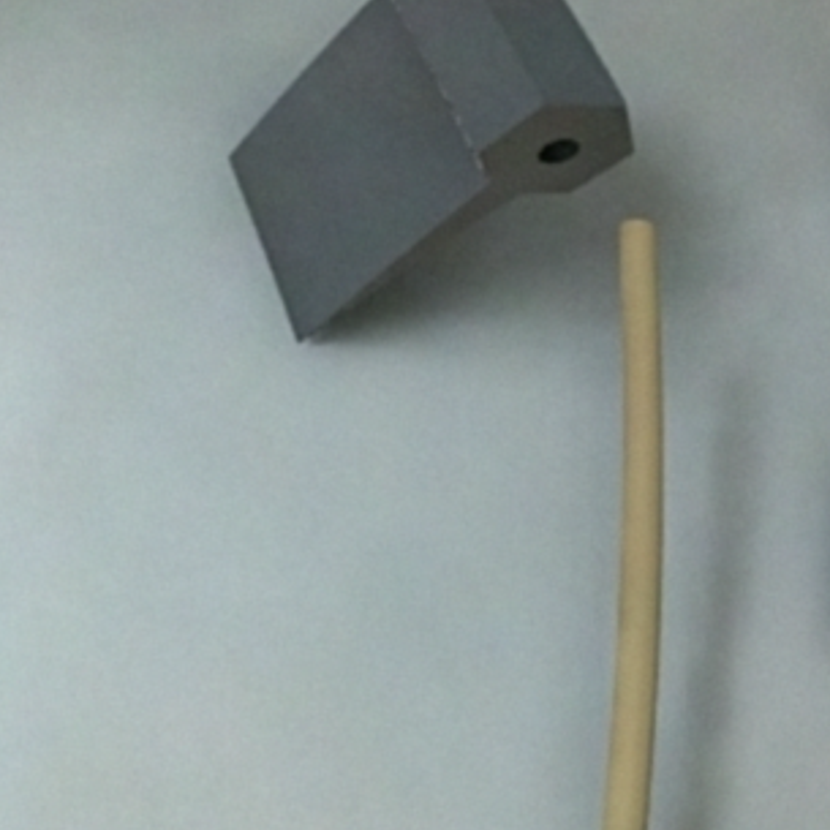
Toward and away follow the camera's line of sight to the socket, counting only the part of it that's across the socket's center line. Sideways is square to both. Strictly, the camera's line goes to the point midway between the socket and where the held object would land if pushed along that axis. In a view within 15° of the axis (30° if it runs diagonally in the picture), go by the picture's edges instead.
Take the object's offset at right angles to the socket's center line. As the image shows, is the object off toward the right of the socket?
Yes
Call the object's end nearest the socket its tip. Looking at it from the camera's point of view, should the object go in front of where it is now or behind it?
front
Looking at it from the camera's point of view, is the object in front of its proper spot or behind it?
behind
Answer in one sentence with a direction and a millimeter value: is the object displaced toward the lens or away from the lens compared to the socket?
It is displaced 7.8 mm away from the lens.
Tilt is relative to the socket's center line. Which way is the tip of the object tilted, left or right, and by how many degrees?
Right, 19 degrees
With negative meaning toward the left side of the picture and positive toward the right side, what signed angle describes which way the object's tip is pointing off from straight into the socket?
+19°
